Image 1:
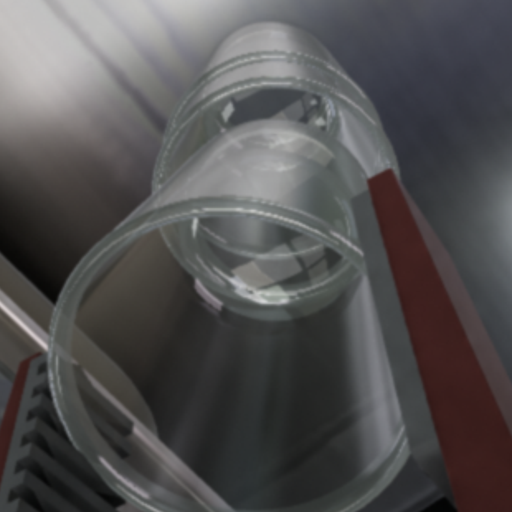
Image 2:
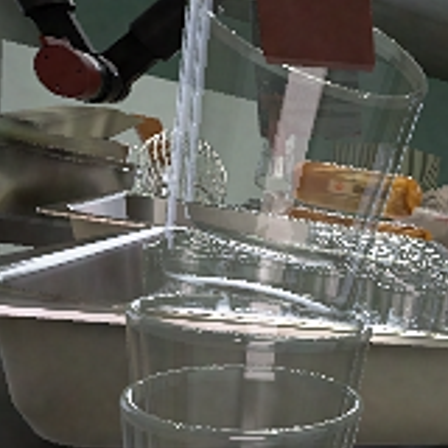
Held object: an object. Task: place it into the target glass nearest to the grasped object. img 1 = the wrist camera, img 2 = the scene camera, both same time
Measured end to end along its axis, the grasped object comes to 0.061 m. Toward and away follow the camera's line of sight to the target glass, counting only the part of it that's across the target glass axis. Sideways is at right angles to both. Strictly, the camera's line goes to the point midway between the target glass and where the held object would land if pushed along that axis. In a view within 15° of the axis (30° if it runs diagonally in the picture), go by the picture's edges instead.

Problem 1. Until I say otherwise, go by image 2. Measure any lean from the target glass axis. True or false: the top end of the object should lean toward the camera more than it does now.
True

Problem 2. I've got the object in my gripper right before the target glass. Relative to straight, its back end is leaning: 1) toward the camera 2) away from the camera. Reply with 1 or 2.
2

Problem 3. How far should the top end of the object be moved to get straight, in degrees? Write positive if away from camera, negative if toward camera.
-4°

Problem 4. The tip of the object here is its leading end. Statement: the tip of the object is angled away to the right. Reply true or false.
false

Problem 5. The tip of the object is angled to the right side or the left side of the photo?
It is angled to the left side.
